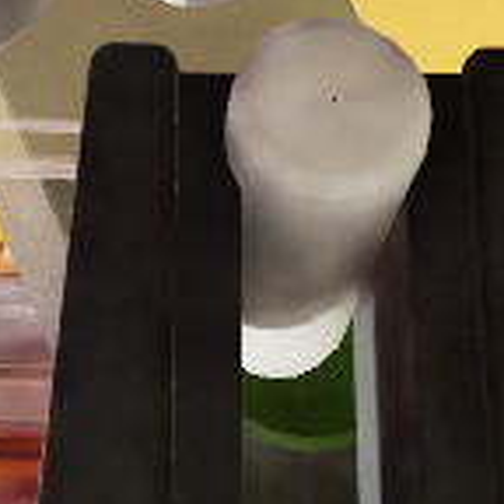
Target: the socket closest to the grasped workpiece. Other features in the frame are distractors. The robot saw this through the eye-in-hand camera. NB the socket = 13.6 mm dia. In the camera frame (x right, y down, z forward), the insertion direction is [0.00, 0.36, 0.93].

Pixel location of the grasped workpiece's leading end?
(276, 313)
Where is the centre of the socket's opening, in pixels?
(309, 325)
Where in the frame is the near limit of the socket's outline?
(275, 432)
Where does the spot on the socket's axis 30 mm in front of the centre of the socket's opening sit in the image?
(365, 163)
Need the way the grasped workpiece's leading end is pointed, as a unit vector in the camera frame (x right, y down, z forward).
[0.01, 0.35, 0.94]
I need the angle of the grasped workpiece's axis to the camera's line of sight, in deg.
16°
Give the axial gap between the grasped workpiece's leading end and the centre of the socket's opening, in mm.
1 mm
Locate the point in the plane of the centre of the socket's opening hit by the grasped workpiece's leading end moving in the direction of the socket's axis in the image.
(274, 317)
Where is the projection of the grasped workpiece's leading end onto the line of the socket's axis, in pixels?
(310, 321)
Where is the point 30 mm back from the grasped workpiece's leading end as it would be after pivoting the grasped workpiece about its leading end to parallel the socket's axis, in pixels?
(323, 147)
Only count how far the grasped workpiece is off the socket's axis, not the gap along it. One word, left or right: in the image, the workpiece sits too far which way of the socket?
left
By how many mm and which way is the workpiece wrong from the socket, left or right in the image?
2 mm left
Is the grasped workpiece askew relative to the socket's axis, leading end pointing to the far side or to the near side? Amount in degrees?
0°
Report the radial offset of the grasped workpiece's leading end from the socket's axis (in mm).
2 mm
